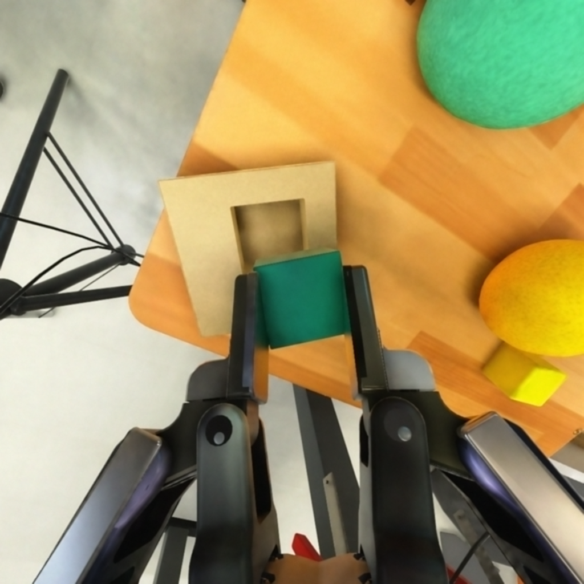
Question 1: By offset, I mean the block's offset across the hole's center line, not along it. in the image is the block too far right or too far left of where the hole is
too far right
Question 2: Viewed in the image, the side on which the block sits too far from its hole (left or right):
Right
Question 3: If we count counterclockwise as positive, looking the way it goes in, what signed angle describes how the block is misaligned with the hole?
4°
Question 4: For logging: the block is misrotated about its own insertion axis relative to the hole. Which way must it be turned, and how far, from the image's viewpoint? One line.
clockwise 4 degrees
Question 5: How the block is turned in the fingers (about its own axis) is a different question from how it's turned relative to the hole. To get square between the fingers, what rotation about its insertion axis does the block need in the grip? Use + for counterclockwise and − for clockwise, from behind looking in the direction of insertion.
-5°
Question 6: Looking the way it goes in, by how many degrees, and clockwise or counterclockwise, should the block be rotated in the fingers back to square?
It should be rotated 5° clockwise back to square.
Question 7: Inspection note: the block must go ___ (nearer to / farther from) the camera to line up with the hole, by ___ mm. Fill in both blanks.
Nearer to, 19.8 mm
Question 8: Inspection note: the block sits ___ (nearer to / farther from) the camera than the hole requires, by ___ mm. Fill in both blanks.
Farther from, 19.8 mm
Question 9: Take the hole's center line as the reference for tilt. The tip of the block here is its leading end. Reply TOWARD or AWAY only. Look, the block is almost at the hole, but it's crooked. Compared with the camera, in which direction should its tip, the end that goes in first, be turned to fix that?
TOWARD
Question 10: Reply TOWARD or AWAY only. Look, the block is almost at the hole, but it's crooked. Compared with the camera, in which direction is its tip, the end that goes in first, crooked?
AWAY
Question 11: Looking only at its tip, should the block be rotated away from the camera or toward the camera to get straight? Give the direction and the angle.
Toward the camera, 13°
